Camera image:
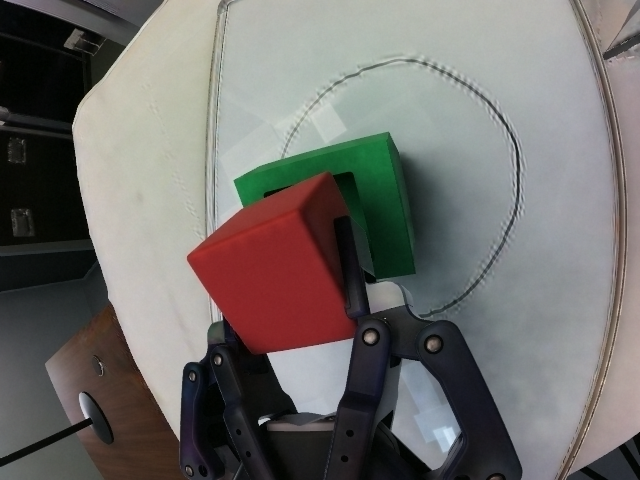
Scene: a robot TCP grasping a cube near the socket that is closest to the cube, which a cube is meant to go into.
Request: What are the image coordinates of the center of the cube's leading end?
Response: [306, 236]
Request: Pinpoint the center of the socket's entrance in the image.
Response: [319, 226]
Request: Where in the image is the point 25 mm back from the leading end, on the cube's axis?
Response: [290, 262]
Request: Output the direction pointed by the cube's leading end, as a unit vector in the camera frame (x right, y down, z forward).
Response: [0.21, -0.44, 0.87]
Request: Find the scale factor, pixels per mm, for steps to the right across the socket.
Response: 1.8
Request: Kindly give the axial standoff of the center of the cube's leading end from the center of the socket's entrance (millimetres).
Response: 22.3
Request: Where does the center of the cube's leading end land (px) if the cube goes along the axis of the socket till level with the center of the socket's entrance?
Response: [317, 219]
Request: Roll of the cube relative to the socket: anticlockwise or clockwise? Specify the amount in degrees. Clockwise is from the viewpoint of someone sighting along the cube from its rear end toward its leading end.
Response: 9° anticlockwise
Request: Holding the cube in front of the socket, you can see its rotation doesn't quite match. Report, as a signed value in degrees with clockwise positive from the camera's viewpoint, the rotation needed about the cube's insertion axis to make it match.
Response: +9 degrees
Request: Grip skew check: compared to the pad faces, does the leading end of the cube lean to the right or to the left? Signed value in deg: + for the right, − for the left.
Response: 0
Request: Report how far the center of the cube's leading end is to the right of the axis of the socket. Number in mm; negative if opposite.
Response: -1.1
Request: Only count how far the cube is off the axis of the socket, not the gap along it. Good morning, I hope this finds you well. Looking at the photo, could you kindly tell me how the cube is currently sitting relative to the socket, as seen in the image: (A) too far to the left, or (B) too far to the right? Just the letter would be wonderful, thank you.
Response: A
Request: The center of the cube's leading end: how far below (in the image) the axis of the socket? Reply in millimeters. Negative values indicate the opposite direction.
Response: -4.5
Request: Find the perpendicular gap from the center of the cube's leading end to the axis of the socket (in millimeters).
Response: 4.6
